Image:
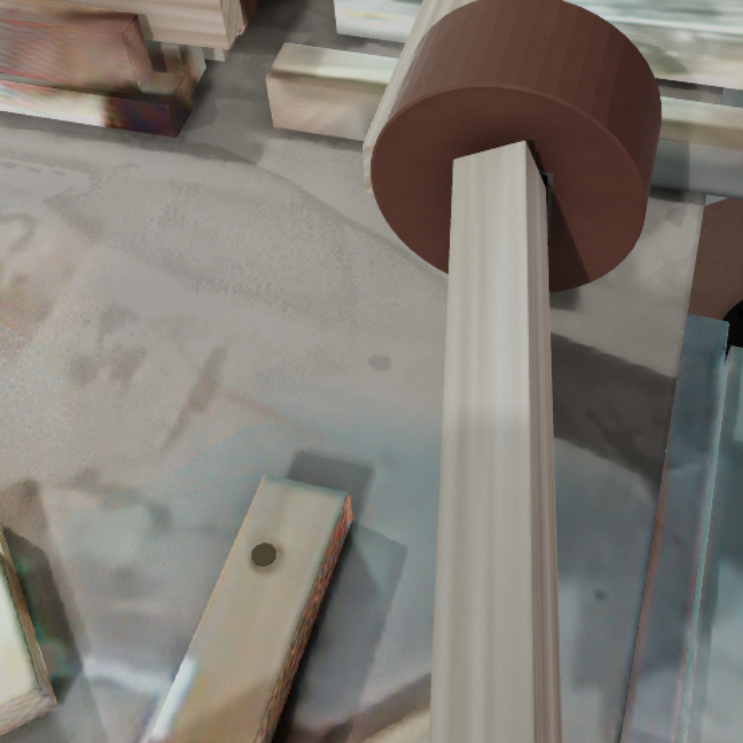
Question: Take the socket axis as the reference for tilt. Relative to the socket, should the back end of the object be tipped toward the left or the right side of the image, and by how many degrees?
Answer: Toward the left side, 11.6 degrees
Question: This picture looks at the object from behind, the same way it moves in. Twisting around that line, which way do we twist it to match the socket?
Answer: Clockwise.
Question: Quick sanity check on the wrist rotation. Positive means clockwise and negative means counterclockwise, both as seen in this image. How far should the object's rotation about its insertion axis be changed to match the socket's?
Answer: 18.3°
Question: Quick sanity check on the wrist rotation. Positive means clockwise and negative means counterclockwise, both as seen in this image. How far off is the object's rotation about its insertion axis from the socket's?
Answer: -18.3°
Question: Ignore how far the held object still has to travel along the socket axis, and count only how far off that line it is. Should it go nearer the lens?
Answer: No
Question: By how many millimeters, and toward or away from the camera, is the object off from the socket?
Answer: 14.6 mm toward the camera.
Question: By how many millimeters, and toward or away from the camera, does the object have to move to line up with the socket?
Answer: 14.6 mm away from the camera.
